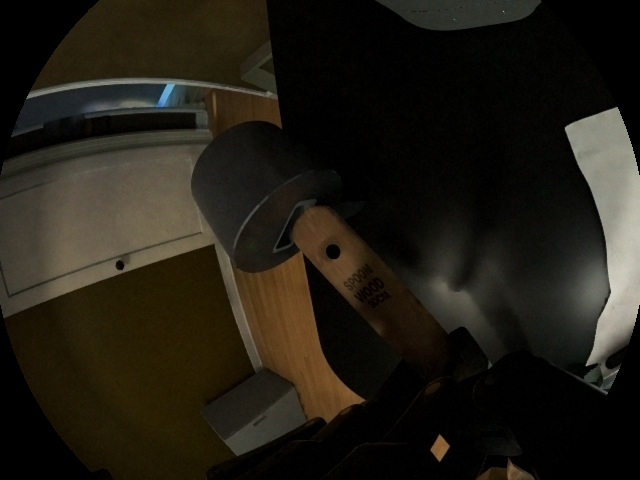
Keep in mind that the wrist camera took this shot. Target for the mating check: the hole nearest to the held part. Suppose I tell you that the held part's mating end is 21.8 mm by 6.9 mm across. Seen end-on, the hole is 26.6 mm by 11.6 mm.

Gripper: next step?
Tilt the held part's rear end 6° toward the viewer, pivoting on its leading end. Roll it 16° anticlockwise, as seen from its rear end. Move the held part 6.6 mm to the left and 4.1 mm away from the viewer. Then guide it straight in.
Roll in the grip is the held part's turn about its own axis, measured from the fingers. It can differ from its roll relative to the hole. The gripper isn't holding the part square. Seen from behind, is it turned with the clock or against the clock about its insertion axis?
It's turned with the clock.
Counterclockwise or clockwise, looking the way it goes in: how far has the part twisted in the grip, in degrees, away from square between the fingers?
clockwise, 14 degrees
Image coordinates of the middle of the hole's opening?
(293, 227)
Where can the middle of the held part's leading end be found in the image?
(302, 215)
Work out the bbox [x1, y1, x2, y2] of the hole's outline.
[274, 202, 314, 250]
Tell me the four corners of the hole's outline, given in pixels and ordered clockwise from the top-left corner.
(296, 206), (314, 202), (291, 243), (274, 250)
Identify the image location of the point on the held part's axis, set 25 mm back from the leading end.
(342, 257)
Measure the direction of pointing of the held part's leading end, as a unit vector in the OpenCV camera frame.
[-0.66, -0.72, 0.21]
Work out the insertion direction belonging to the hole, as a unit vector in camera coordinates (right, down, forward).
[-0.66, -0.69, 0.31]
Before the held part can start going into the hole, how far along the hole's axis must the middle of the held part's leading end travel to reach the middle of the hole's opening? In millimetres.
0.7 mm
